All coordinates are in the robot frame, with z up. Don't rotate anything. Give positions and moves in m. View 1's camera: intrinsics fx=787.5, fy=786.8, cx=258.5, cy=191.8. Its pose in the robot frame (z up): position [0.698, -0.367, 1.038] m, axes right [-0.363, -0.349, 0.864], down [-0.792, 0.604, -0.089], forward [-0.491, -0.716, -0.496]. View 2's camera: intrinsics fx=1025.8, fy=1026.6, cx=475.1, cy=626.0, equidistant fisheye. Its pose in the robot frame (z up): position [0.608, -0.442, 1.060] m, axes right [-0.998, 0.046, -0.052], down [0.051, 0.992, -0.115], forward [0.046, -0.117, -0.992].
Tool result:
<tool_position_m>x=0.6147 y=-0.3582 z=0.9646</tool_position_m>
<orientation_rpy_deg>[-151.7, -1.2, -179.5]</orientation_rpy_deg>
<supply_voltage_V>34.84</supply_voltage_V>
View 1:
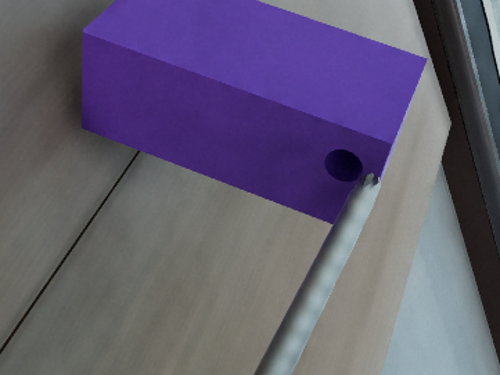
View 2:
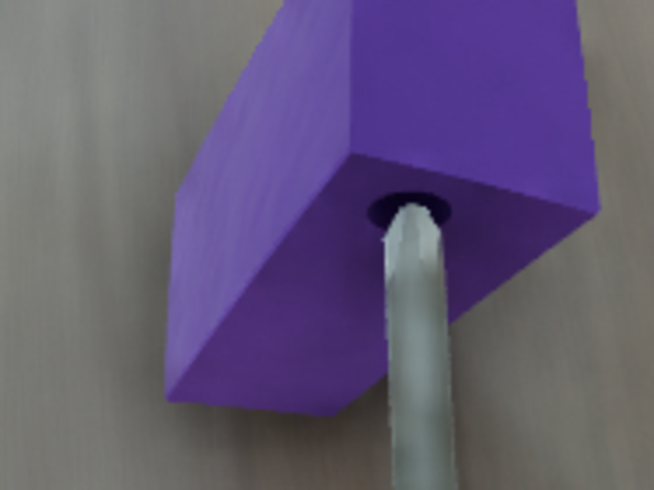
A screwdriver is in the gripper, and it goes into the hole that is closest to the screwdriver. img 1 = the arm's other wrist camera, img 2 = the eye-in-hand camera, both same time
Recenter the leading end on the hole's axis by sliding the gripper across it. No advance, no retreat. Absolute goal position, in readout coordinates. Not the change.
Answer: x=0.6157 y=-0.3582 z=0.9574
